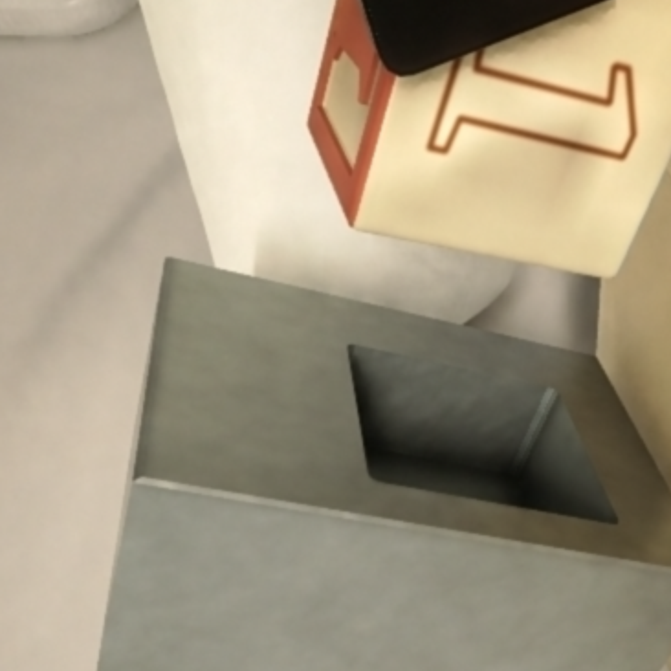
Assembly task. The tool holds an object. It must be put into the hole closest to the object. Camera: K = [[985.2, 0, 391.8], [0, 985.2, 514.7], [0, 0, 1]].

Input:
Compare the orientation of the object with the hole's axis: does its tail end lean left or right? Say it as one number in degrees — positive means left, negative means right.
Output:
1.3
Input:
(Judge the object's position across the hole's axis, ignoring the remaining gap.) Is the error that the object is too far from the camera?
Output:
No
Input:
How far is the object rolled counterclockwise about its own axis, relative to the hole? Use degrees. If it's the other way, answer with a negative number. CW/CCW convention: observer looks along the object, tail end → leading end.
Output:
5.4
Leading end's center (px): (452, 202)
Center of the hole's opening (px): (475, 428)
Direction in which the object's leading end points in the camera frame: [-0.27, 0.77, 0.58]
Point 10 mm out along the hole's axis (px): (500, 370)
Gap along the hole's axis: 34.1 mm
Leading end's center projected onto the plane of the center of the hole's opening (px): (366, 444)
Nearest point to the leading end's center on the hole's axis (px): (569, 207)
